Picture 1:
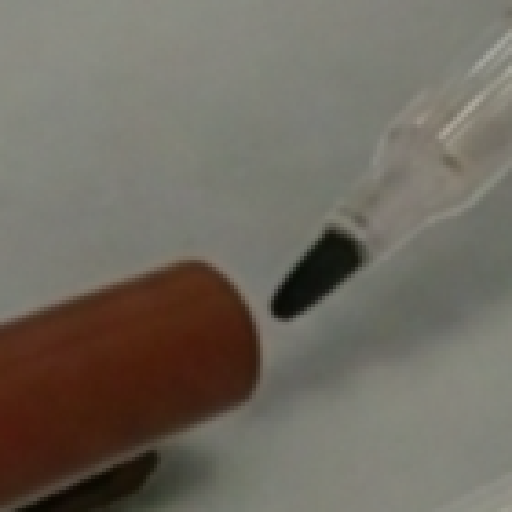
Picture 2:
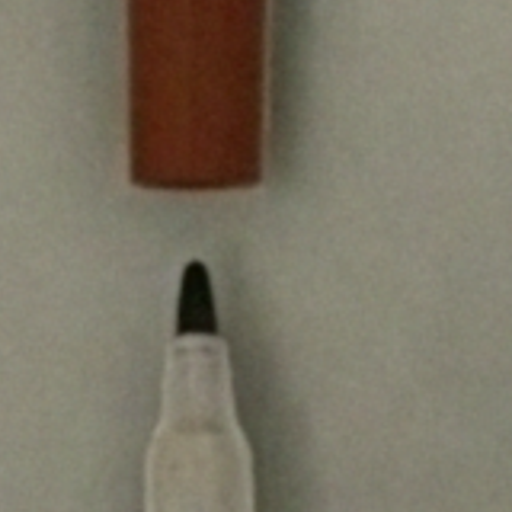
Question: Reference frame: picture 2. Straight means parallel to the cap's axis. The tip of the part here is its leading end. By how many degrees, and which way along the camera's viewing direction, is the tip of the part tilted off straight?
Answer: 24.1° away from the camera
